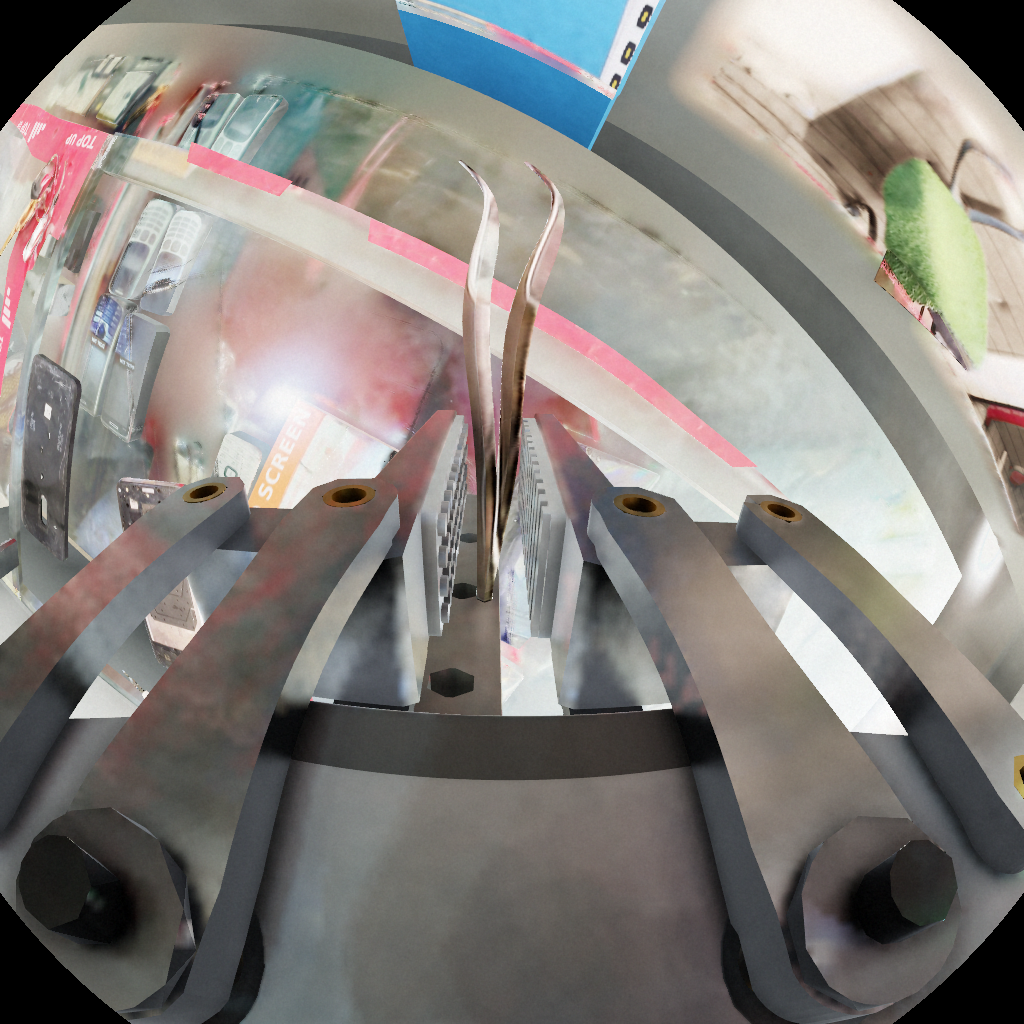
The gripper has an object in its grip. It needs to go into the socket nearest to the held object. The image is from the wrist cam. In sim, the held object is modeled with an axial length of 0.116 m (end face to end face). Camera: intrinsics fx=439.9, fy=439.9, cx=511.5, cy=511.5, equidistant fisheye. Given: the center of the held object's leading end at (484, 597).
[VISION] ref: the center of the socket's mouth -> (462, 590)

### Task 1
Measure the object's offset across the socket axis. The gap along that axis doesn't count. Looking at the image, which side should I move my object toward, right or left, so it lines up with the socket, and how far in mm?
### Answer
Left, 6.6 mm
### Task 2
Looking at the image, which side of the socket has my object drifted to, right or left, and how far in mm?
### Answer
Right, 6.6 mm
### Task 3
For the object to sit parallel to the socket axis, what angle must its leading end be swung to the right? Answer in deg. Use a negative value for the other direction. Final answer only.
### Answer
1
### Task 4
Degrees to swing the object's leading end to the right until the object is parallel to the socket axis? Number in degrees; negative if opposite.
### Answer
1
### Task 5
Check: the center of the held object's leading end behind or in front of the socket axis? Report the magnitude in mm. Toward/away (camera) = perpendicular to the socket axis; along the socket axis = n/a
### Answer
5.8 mm in front
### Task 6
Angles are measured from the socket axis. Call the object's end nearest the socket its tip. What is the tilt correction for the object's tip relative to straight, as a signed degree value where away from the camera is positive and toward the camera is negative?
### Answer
-10°
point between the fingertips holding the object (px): (493, 461)
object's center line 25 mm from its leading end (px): (489, 525)
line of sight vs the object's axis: 49 degrees
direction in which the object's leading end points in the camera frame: [-0.09, 0.87, 0.49]
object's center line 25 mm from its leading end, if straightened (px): (487, 518)
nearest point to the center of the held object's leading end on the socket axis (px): (462, 587)
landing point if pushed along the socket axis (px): (484, 600)
